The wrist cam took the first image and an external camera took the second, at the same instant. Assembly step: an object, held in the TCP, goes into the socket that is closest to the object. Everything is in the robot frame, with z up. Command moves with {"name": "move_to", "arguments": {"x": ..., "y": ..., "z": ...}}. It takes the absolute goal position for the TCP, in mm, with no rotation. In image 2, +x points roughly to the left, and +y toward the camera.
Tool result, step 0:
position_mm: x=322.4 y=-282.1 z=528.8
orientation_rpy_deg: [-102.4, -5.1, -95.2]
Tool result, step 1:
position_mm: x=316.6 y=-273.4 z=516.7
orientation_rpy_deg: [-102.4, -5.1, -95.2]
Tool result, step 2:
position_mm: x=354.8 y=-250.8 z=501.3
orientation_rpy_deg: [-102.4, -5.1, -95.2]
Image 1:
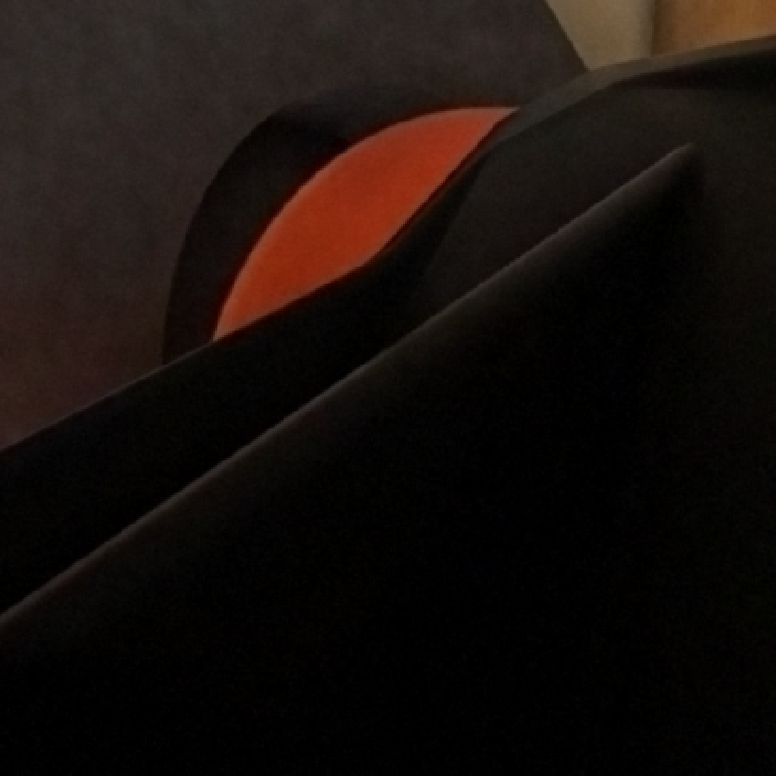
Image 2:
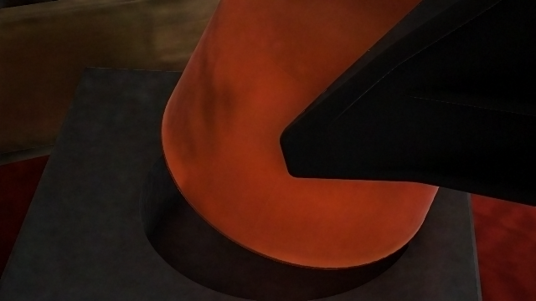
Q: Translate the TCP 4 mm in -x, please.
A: {"name": "move_to", "arguments": {"x": 350.8, "y": -250.8, "z": 501.3}}

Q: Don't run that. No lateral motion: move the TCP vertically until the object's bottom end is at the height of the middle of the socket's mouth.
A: {"name": "move_to", "arguments": {"x": 354.8, "y": -250.8, "z": 489.5}}
